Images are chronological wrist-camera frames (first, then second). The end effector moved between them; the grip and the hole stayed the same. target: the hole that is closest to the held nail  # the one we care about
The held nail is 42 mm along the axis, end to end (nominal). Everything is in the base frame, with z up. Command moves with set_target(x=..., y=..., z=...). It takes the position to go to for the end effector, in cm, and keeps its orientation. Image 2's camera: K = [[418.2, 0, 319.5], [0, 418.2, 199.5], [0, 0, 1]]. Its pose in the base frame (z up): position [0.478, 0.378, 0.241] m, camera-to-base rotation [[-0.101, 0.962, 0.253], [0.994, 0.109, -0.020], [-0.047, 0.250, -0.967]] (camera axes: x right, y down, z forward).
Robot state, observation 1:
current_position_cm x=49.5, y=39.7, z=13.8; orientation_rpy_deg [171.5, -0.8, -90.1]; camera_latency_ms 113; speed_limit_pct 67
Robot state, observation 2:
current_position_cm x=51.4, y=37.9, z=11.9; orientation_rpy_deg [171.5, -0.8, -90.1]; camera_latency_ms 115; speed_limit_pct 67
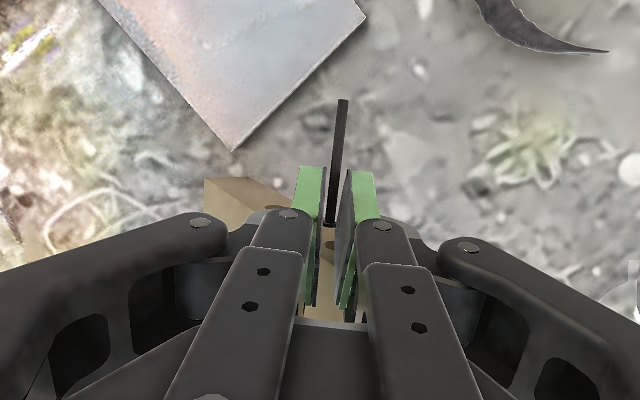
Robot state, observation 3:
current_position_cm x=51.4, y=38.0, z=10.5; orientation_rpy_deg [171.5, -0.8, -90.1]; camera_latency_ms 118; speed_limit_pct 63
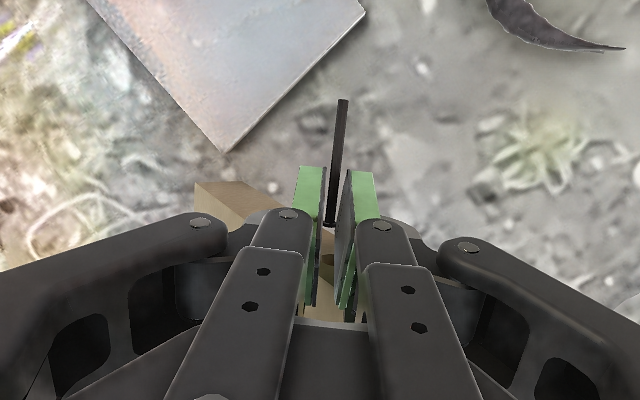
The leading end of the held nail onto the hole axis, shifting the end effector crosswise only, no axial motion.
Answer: set_target(x=51.4, y=38.3, z=10.5)
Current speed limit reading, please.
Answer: 63%
